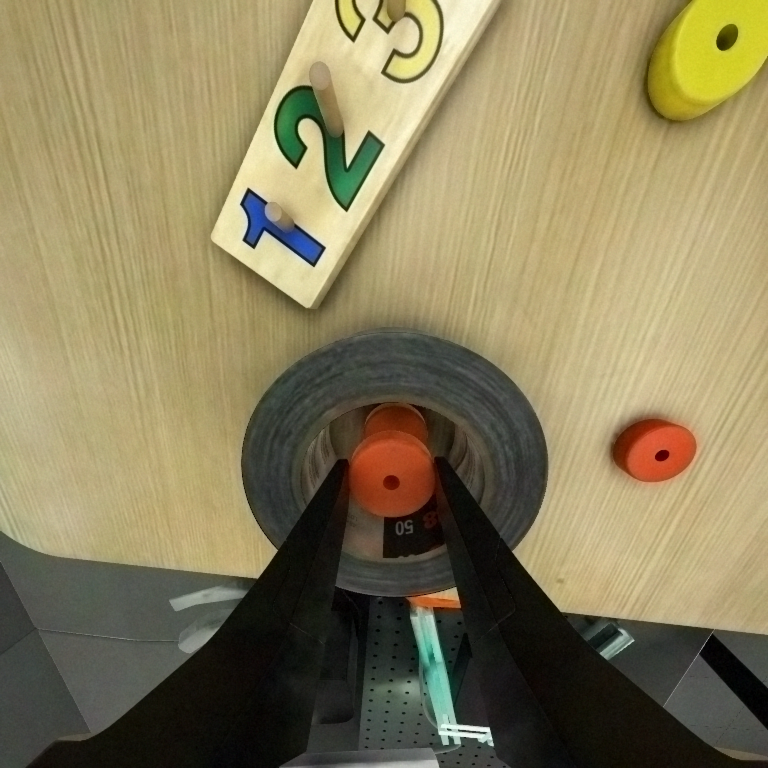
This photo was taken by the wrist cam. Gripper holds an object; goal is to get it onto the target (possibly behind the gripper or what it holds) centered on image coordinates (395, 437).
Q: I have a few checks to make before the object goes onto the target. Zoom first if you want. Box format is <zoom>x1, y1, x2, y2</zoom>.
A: <zoom>300, 360, 470, 530</zoom>
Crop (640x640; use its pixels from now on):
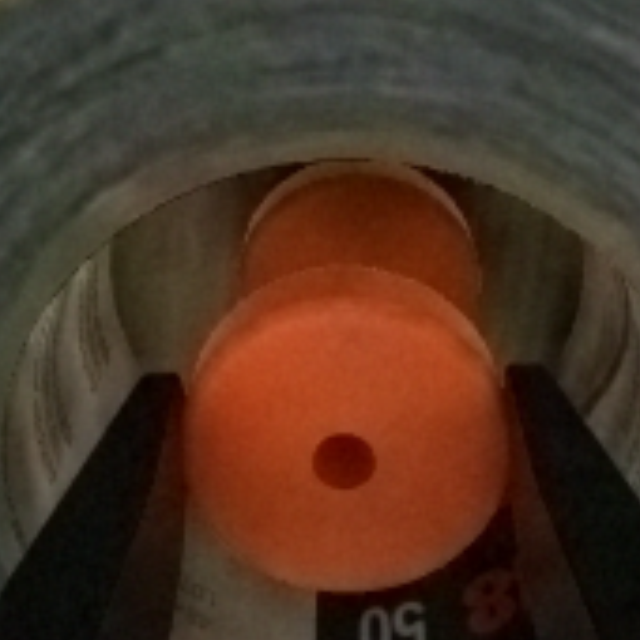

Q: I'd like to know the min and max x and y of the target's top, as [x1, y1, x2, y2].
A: [237, 179, 480, 398]

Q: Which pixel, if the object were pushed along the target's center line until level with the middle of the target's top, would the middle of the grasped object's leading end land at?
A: [344, 290]

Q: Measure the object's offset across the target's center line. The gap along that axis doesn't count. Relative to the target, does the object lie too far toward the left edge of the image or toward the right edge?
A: It lies too far toward the left edge.

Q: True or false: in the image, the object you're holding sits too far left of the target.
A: True

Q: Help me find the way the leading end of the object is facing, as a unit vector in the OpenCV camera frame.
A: [0.03, -0.22, 0.98]

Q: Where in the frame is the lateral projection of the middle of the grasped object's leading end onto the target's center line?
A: [362, 405]

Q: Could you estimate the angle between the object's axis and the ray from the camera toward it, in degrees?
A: 32°

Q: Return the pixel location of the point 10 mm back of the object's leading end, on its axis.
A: [345, 455]

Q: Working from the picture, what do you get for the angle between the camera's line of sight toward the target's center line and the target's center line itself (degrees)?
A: 29°

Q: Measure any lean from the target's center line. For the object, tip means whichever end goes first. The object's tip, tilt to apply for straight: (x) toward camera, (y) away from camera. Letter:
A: x

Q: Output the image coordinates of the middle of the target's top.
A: [358, 291]

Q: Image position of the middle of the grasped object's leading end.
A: [344, 404]

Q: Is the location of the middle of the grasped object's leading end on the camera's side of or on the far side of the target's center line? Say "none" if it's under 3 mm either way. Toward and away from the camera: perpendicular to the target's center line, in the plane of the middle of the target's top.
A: none

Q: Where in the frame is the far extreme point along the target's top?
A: [360, 398]

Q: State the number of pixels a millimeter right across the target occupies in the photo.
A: 6.6

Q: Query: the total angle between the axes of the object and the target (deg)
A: 3°
